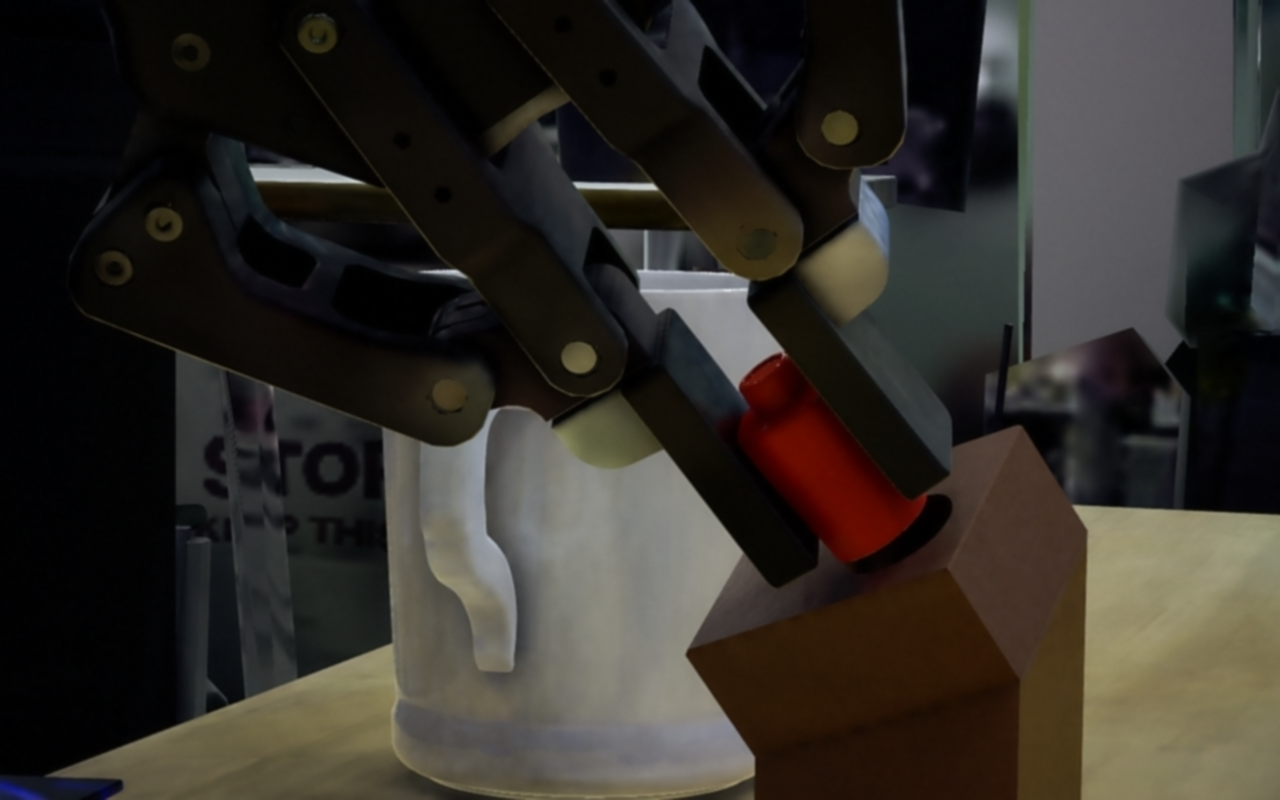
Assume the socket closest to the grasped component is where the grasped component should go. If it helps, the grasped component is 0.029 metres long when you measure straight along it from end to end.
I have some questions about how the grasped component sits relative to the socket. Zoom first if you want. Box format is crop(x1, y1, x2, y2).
crop(680, 250, 1080, 650)
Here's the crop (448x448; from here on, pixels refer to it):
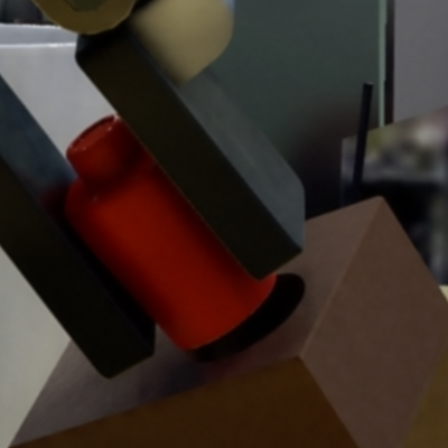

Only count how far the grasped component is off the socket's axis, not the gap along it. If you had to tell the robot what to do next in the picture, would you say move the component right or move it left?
I'd say move it right.

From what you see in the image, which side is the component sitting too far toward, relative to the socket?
The left

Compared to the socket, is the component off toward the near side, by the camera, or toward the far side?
Toward the near side, 3.4 mm.

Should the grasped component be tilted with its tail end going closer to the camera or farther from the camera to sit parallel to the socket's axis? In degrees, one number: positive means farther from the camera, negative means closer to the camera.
-5

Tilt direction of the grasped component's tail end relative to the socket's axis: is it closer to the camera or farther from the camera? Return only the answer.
Farther

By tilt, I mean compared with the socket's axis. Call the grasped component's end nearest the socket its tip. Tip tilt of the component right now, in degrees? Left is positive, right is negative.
-4°

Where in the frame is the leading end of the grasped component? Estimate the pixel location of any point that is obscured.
(226, 310)

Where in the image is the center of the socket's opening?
(244, 317)

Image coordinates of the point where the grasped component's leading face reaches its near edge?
(236, 327)

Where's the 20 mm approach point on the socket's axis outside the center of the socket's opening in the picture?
(162, 192)

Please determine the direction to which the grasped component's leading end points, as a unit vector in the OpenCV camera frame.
[0.59, 0.77, 0.23]

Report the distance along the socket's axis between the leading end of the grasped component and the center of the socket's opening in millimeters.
3.5 mm

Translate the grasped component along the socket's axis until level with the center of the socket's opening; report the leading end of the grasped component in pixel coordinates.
(240, 332)
